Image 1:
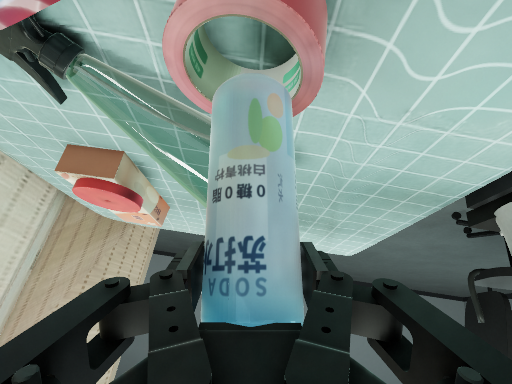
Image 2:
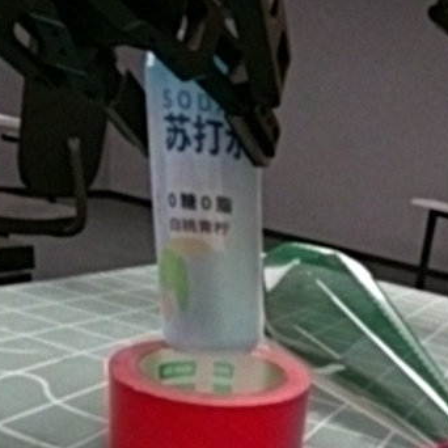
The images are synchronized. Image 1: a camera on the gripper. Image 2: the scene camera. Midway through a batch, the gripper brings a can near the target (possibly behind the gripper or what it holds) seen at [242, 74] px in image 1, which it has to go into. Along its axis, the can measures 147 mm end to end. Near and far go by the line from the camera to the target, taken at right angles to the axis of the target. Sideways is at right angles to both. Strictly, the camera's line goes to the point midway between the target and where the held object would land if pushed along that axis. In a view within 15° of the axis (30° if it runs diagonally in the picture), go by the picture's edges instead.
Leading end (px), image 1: (252, 95)
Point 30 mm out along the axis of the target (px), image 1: (234, 111)
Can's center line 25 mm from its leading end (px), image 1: (252, 128)
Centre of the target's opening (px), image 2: (216, 368)
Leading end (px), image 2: (214, 349)
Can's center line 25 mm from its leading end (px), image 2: (212, 304)
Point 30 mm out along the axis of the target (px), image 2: (219, 314)
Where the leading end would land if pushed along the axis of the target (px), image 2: (214, 360)
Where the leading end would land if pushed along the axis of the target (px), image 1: (253, 88)

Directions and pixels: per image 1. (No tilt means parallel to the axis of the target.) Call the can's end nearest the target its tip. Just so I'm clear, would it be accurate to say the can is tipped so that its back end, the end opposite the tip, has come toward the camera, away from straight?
No

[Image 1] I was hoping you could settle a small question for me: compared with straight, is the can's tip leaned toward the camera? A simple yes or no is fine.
Yes

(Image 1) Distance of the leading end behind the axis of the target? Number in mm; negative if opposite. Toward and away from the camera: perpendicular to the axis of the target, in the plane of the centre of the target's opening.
9.3

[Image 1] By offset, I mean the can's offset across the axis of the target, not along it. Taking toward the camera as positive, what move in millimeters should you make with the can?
9.3 mm

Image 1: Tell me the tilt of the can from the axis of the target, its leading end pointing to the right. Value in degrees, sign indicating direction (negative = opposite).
-10

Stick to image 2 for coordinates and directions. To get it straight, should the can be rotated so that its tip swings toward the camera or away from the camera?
Away from the camera

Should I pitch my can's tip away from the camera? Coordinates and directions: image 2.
Yes.
